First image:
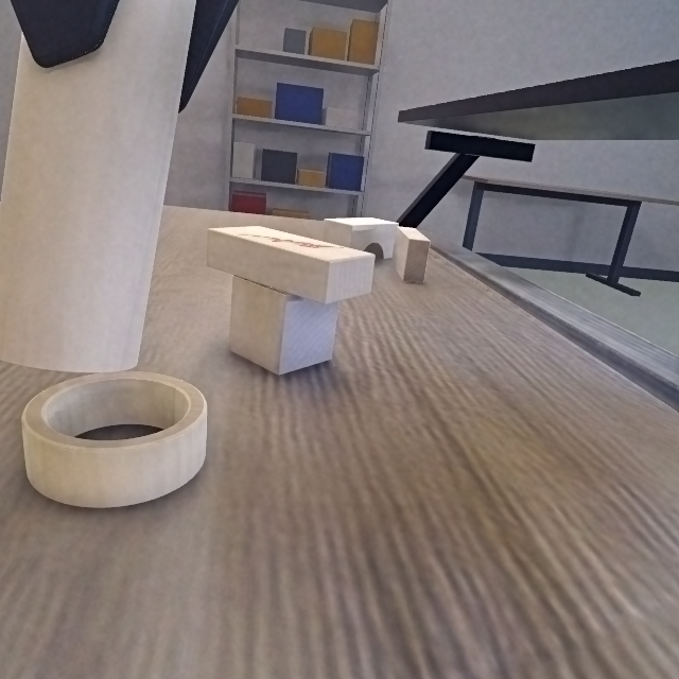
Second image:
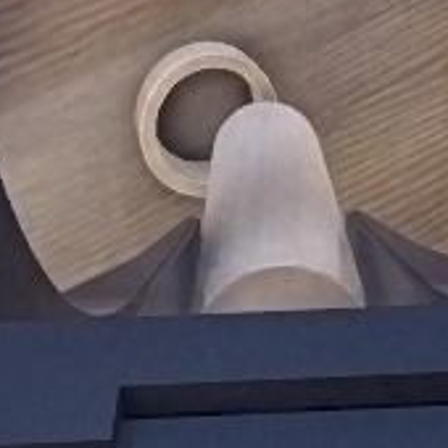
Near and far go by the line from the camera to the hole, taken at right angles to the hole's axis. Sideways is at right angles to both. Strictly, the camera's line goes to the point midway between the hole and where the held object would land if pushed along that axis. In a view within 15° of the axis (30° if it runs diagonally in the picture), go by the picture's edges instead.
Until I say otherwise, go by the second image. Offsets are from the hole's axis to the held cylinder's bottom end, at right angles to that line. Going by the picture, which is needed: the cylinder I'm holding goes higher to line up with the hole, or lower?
higher
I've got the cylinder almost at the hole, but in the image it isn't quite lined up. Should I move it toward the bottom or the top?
top
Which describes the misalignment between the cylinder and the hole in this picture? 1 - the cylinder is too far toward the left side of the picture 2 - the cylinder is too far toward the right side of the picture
2
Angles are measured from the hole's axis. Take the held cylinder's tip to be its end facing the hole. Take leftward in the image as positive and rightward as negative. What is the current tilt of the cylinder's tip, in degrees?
-13.6°
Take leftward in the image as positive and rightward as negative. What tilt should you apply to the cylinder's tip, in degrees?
13.6°
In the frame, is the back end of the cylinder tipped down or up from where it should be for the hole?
up
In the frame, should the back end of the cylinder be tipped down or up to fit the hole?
down
